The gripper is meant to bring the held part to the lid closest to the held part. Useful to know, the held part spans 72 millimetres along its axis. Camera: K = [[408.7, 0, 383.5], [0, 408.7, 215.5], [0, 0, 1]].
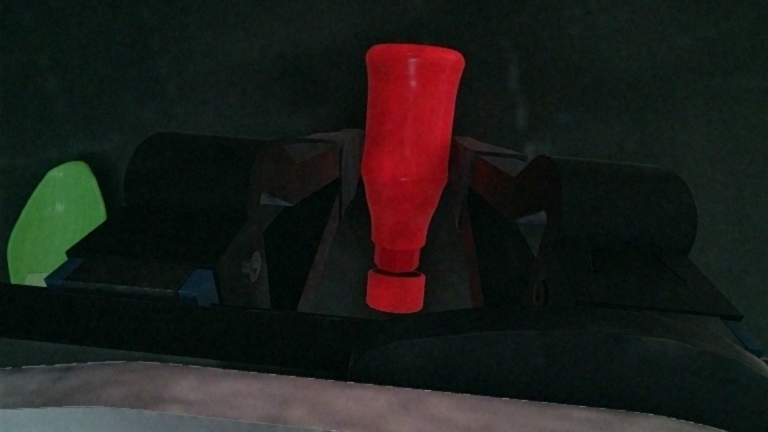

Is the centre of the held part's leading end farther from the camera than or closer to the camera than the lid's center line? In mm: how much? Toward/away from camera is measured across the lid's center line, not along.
Unclear from this view: somewhere between 6.0 mm closer and 4.0 mm farther. I'd look again from closer, or from another side.
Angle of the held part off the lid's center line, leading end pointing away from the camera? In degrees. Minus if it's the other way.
15
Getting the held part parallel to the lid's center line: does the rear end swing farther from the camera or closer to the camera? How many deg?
15° farther
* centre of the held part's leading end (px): (396, 263)
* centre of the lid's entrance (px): (396, 272)
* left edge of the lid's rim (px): (372, 270)
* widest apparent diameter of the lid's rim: 48 px
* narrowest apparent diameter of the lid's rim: 8 px
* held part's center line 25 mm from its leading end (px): (402, 196)
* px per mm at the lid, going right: 2.8
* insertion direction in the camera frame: [-0.08, 1.00, 0.03]
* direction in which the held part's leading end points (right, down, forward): [-0.08, 0.95, 0.29]
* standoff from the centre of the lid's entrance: 3.1 mm
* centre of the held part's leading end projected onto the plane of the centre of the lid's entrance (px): (395, 272)
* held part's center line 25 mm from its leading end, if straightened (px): (401, 194)
